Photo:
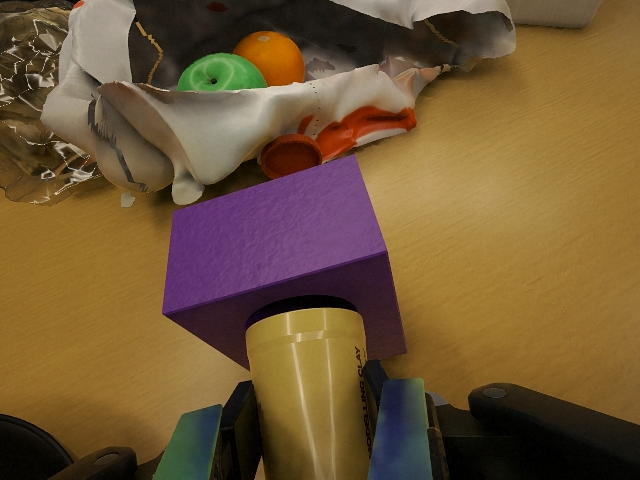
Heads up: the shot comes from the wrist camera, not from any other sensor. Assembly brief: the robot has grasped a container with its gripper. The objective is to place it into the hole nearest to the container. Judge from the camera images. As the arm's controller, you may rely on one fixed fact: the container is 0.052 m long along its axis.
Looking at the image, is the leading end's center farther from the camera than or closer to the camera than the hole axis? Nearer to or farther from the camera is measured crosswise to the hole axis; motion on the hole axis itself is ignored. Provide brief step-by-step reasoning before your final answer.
Leading end at (305, 328), hole at (302, 324)
Gap along the axis ≈ 6.9 mm
Pushed straight in, it lands at (302, 312)
Its miss has a component of 11.9 px closer to the camera
Scale that way ≈ 1.06 px/mm
Offset = 11.9 / 1.06 = 11.2 mm
Answer: Closer

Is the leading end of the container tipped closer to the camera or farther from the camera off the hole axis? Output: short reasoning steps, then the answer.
If it were straight, the container would be seen about 66° from end-on
It's seen about 74° from end-on
Its tail end leans 74 - 66 = 8° farther from the camera, so its leading end points closer to the camera
Answer: Closer

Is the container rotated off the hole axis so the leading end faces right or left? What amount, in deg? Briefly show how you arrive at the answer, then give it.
Leading end at (305, 328)
30 mm back along its center line: (316, 412)
If it were straight, that would be at (317, 409)
The difference has a component of 1.2 px left
At about 2.91 px/mm, that's 1.2 / 2.91 = 0.4 mm
Its tail end leans asin(0.4 / 30) = 1° that way, so its leading end points right
Answer: Right, 1°
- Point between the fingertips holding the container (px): (314, 396)
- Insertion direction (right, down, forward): [-0.16, -0.78, 0.60]
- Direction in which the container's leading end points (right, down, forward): [-0.15, -0.86, 0.48]
